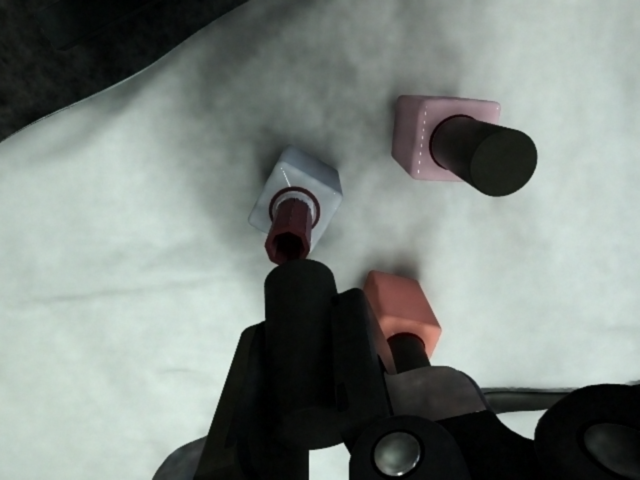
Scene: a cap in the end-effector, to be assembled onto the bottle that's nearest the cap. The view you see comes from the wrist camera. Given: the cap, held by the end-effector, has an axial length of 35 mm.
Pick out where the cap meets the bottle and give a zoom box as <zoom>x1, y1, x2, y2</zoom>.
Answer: <zoom>160, 190, 450, 480</zoom>
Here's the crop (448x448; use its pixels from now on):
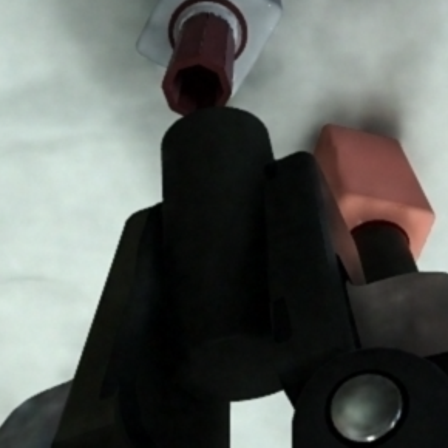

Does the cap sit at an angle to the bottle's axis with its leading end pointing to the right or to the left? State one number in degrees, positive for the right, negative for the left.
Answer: -10

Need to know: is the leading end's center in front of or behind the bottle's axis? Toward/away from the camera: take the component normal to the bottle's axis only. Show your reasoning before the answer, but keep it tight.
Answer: Leading end at [215, 144], bottle at [196, 89]
Gap along the axis ≈ 16.8 mm
Pushed straight on, it lands at [220, 99]
Its miss has a component of 7.2 px away from the viewer
Scale that way ≈ 5.05 px/mm
Offset = 7.2 / 5.05 = 1.4 mm
Answer: behind

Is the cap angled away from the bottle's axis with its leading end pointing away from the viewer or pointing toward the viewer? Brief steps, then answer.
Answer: Leading end at [215, 144]
30 mm back along its center line: [239, 331]
If it were straight, that would be at [202, 279]
The difference has a component of 58.9 px away from the viewer
At about 6.93 px/mm, that's 58.9 / 6.93 = 8.5 mm
Its rear end leans asin(8.5 / 30) = 16° that way, so its leading end points toward the viewer
Answer: toward

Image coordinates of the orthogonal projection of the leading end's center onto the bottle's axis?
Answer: [187, 132]
